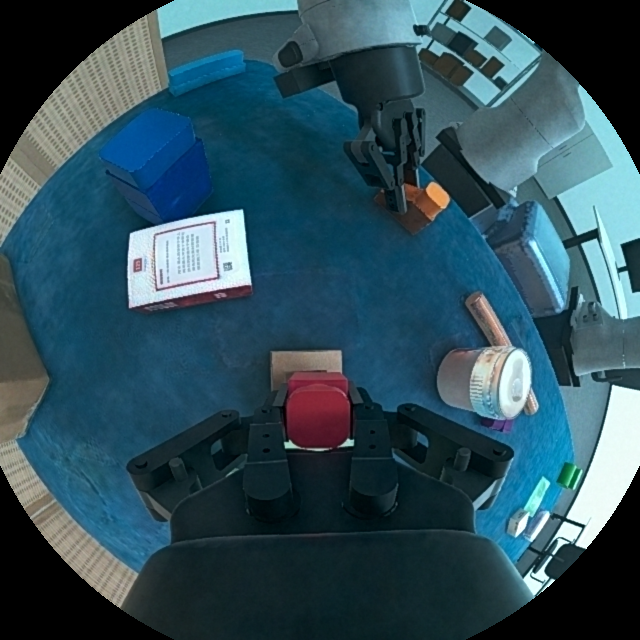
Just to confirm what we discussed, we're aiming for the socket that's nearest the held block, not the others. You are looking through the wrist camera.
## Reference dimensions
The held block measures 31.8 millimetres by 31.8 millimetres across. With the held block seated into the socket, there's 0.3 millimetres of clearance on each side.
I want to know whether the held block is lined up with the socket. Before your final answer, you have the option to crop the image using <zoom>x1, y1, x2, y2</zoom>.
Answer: <zoom>270, 310, 400, 440</zoom>
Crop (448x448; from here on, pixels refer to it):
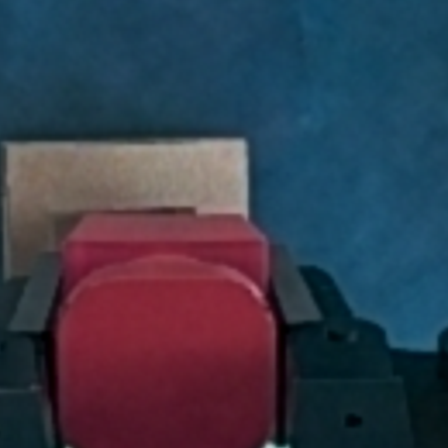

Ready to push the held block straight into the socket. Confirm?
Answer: Not yet. Swing the held block's back end 13° right, pivoting on its leading end. Move the held block 5.5 mm left and 0.8 mm down in the image. Then slide it straight in.

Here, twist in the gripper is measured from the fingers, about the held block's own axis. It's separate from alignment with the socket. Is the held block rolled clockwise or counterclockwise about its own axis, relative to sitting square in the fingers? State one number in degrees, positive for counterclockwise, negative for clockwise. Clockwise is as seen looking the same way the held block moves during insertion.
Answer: -2

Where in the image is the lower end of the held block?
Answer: (165, 292)

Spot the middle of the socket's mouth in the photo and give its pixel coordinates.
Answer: (124, 283)

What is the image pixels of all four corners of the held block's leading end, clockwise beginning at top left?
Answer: (84, 214), (245, 213), (244, 366), (86, 367)

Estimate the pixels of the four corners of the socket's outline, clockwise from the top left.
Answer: (46, 212), (195, 206), (198, 349), (52, 359)

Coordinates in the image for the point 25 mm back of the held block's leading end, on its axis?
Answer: (165, 321)

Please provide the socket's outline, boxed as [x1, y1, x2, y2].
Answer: [46, 206, 198, 359]

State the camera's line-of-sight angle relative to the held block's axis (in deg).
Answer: 12

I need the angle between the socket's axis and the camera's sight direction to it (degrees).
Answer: 14

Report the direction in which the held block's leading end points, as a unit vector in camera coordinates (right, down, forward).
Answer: [-0.01, 0.11, 0.99]

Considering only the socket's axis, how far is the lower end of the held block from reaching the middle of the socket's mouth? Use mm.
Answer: Hard to tell when looking along the axis: about 1 to 20 mm. A side view would help.

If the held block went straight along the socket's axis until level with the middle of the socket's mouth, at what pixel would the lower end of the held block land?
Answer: (149, 279)
